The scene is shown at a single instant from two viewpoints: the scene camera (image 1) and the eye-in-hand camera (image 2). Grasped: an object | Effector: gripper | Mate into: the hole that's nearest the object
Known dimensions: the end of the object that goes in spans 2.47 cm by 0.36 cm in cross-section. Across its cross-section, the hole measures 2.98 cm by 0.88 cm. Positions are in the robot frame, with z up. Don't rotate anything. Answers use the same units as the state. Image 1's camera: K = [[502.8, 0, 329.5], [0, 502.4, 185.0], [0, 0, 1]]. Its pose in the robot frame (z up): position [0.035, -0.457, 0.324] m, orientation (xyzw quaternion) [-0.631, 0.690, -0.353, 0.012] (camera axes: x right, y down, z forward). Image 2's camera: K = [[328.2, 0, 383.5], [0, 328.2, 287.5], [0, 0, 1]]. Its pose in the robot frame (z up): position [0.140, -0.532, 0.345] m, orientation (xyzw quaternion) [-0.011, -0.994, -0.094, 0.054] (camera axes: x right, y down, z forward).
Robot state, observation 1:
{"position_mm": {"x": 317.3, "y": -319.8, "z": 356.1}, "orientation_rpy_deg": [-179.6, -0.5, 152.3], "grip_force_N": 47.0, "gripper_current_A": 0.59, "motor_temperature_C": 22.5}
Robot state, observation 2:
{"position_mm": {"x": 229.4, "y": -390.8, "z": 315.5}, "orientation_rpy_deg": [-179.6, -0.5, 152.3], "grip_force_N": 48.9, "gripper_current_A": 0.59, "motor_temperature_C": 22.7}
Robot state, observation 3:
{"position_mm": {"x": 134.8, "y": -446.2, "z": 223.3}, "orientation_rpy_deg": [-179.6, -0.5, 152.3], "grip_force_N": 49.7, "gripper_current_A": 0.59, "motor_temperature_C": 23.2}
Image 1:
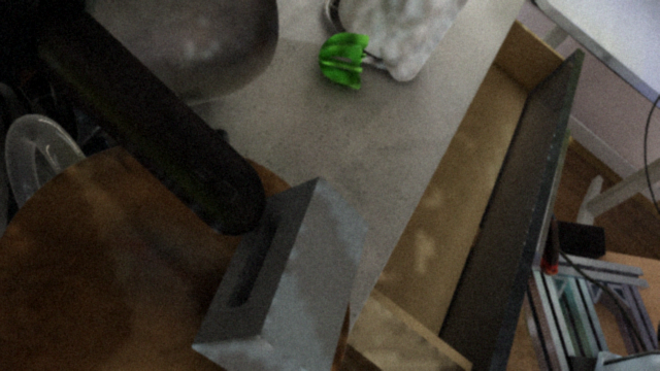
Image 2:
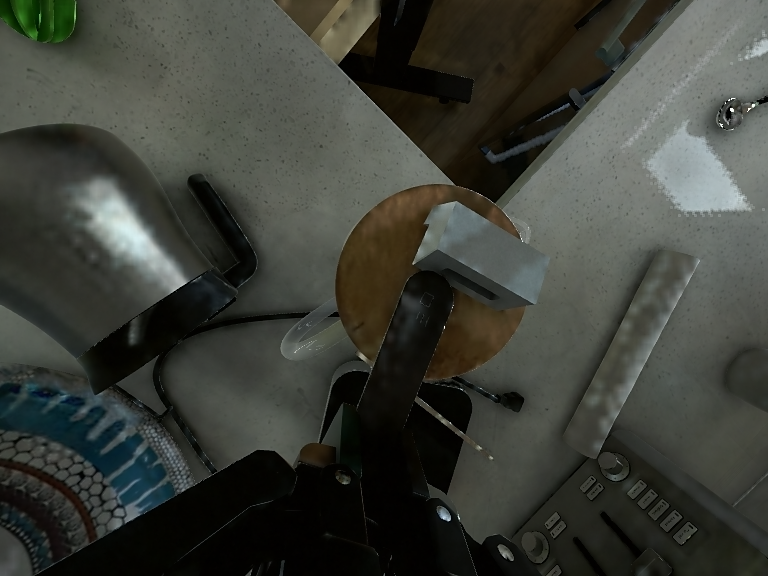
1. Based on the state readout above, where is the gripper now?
{"x": 134.8, "y": -446.2, "z": 223.3}
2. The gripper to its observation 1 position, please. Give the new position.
{"x": 317.3, "y": -319.8, "z": 356.1}
